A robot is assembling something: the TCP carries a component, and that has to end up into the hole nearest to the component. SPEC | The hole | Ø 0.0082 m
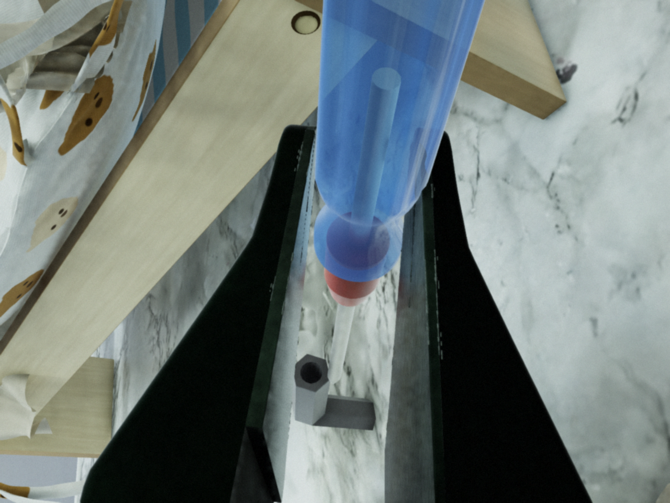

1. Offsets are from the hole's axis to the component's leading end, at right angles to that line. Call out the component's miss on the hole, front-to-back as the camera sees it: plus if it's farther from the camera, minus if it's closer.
-3 mm
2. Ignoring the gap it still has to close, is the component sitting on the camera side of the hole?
Yes
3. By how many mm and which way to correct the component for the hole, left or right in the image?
8 mm left
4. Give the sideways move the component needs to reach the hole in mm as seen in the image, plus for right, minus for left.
-8 mm
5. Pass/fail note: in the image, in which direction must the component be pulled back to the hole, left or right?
Left
